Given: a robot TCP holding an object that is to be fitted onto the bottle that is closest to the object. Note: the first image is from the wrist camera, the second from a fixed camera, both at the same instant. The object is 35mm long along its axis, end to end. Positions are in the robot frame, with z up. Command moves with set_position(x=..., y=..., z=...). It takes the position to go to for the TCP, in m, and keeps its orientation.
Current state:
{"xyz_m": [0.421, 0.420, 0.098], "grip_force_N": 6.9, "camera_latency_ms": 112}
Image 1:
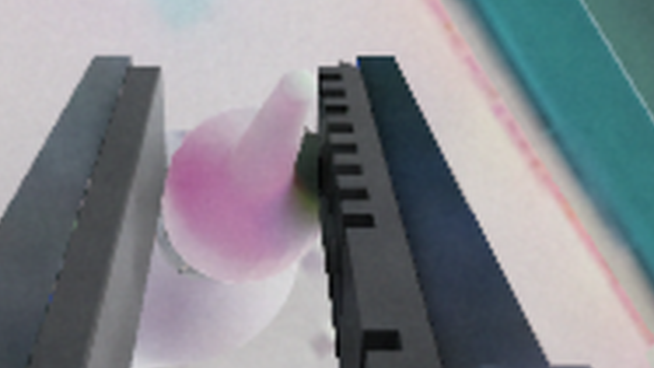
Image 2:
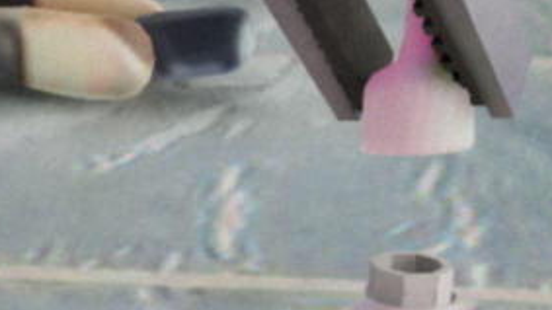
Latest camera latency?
112 ms
